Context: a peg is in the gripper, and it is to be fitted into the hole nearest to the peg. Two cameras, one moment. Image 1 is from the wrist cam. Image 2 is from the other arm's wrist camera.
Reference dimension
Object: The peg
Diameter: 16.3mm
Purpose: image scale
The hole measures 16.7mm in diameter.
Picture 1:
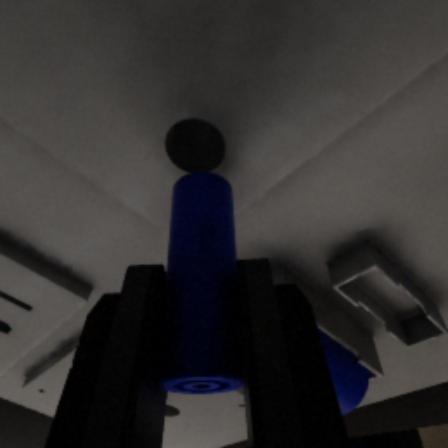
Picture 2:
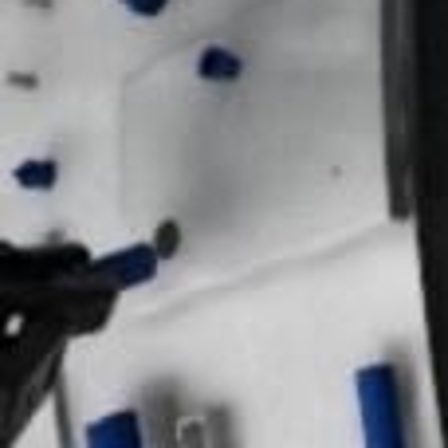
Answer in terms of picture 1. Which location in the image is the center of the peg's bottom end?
[202, 191]
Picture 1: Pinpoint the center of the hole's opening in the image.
[195, 147]
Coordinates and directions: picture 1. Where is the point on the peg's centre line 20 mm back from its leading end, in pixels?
[202, 255]
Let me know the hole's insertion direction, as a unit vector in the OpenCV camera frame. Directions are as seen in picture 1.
[0.08, -0.63, 0.77]
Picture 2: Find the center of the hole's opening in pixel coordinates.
[166, 239]
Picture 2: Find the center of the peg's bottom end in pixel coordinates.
[146, 261]
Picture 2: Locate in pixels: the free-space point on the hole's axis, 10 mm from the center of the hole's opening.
[149, 239]
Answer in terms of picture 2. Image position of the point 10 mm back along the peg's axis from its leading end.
[128, 267]
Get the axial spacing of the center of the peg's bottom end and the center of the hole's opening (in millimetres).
9.2
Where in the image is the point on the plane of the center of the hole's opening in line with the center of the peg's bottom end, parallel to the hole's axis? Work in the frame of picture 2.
[161, 261]
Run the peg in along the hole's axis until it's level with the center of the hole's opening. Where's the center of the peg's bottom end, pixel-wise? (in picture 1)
[206, 173]
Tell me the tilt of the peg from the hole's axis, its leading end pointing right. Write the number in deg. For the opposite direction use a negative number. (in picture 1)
-9.4
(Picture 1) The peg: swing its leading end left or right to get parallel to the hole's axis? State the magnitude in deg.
9.4° right
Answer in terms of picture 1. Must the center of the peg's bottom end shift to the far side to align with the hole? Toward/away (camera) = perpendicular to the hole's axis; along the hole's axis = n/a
No
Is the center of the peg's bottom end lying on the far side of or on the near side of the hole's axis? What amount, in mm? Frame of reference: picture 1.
7.3 mm to the far side
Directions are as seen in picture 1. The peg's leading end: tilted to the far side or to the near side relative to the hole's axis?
Near side
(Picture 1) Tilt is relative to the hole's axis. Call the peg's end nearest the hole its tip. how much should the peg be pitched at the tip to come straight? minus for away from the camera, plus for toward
-12.3°
